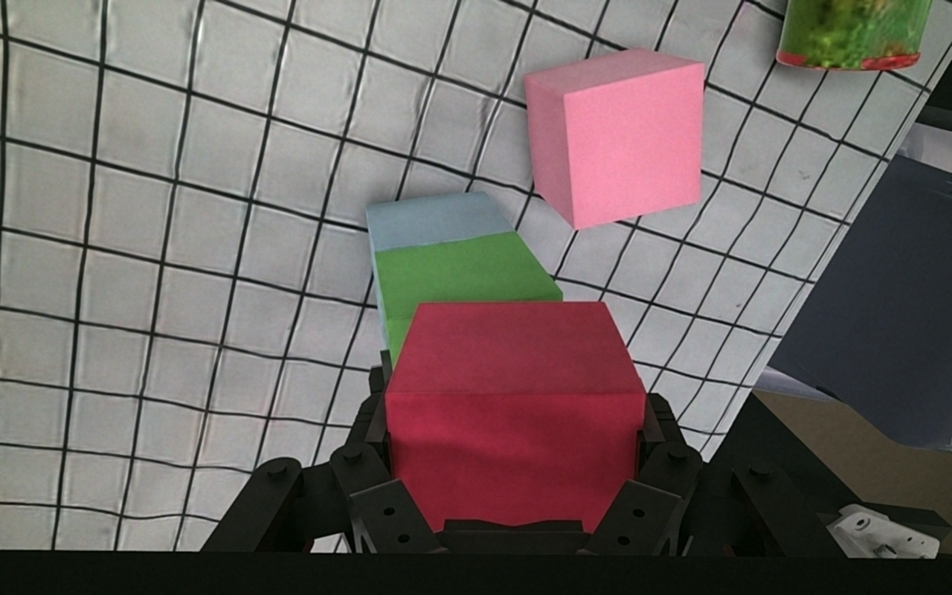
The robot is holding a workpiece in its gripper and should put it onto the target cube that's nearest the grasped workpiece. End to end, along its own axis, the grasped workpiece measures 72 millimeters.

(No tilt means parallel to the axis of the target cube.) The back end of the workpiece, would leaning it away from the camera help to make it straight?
Yes

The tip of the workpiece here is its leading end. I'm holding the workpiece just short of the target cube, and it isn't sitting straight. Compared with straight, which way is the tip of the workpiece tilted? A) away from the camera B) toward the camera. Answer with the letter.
A

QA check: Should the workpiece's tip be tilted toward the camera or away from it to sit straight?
The tip should be tilted 14° toward the camera.

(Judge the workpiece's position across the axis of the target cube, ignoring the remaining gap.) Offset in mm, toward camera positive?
3.4 mm

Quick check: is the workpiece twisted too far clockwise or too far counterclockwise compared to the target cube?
clockwise

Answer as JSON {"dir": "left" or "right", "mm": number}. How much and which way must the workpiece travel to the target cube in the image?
{"dir": "left", "mm": 10.1}

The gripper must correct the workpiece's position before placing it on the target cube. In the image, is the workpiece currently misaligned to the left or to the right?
To the right

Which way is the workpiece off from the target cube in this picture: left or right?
right

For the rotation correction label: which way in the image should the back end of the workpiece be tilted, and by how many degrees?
Right, 12°

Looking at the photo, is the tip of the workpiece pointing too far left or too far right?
It's pointing too far right.

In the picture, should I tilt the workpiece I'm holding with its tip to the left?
Yes
